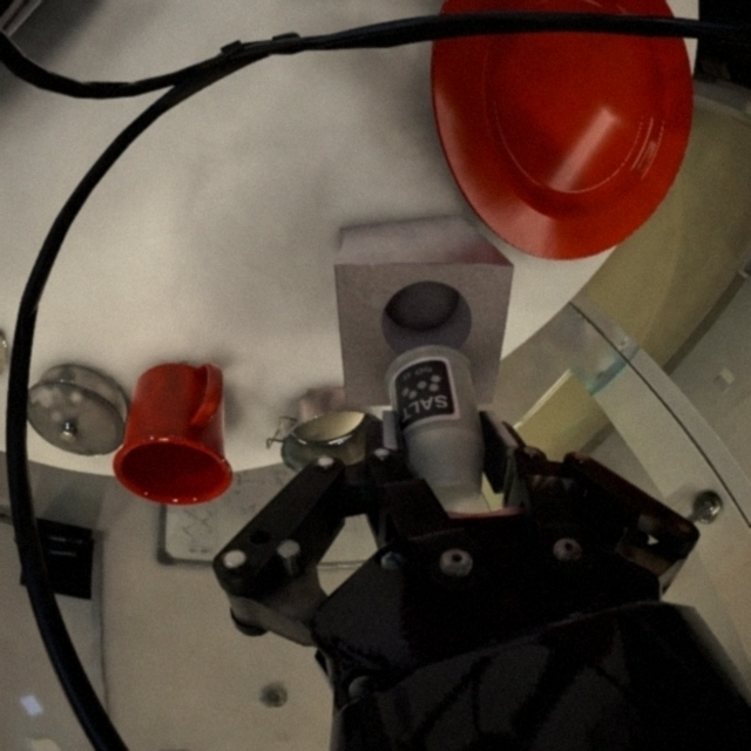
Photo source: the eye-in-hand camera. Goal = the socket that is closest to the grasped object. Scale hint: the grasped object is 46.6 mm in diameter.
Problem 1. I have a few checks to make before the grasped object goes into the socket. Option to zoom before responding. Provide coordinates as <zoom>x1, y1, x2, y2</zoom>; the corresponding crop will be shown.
<zoom>240, 230, 590, 580</zoom>
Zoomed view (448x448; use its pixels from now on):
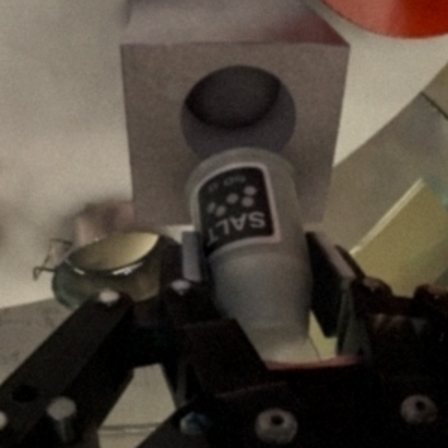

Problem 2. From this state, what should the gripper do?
Swing the grasped object's rear end 8 deg nearer to the camera, pivoting on its leading end. Shift the grasped object 4.2 mm to the right and 22.7 mm nearer to the camera. Then push it straight in.

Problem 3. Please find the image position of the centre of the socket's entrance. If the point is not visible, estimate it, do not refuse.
(238, 120)

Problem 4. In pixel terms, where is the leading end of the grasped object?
(241, 190)

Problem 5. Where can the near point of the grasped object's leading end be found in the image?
(232, 146)

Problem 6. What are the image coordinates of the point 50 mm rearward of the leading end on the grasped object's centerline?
(257, 293)

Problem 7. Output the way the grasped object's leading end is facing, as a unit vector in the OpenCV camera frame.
[-0.01, -0.67, 0.74]

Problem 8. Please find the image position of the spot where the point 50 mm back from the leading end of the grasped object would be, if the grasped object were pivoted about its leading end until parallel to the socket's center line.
(256, 280)

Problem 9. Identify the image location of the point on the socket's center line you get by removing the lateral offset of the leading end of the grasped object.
(243, 140)

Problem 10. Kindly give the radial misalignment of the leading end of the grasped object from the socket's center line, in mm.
23.1 mm
